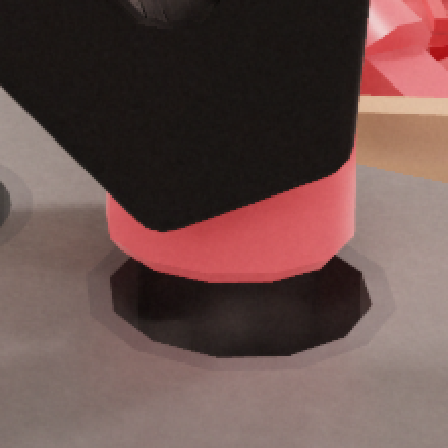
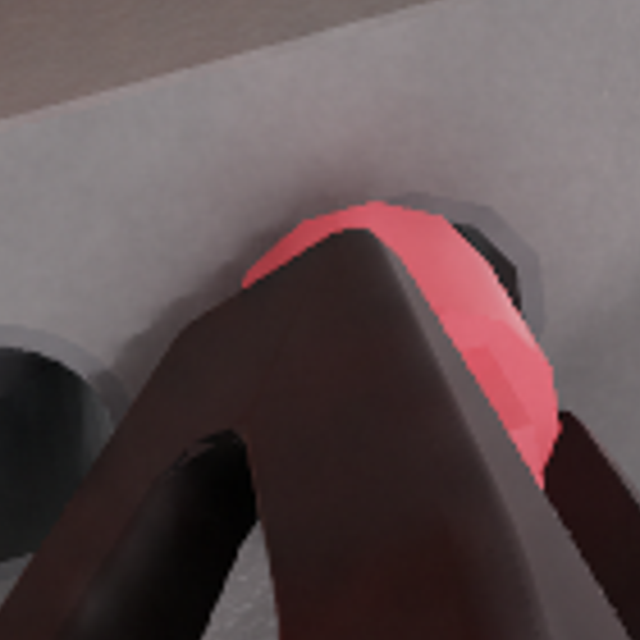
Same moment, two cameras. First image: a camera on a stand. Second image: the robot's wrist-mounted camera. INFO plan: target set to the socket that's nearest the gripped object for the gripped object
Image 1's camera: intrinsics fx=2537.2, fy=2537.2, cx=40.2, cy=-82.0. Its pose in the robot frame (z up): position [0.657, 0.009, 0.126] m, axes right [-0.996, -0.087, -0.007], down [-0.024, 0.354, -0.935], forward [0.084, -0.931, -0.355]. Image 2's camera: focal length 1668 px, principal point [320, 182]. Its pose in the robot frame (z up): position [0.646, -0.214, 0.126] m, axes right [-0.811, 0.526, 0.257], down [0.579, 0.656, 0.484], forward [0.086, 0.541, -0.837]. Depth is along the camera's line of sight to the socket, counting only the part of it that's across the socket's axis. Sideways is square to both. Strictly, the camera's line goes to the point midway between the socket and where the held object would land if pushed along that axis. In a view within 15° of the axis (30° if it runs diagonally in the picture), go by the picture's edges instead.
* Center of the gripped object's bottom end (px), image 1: [228, 236]
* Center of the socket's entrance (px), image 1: [239, 291]
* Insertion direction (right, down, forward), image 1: [0.01, 0.93, 0.36]
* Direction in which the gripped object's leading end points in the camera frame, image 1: [0.00, 0.96, 0.28]
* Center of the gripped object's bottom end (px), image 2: [359, 319]
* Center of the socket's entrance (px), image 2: [394, 334]
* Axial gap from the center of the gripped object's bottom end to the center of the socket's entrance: 0.20 cm
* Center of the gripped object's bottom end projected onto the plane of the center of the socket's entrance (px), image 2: [351, 302]
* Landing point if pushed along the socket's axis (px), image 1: [228, 261]
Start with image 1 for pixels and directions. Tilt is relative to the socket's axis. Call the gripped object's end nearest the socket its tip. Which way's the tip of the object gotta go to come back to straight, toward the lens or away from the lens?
Away
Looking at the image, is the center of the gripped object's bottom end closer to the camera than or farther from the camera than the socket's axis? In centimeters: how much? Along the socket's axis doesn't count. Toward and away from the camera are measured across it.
0.42 cm farther
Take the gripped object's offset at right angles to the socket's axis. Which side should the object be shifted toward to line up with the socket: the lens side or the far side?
the lens side
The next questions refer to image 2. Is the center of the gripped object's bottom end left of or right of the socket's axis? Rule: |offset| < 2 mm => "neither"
neither
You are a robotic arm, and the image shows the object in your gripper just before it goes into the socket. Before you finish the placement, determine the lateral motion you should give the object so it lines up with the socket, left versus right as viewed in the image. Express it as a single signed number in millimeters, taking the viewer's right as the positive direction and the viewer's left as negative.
+1.5 mm
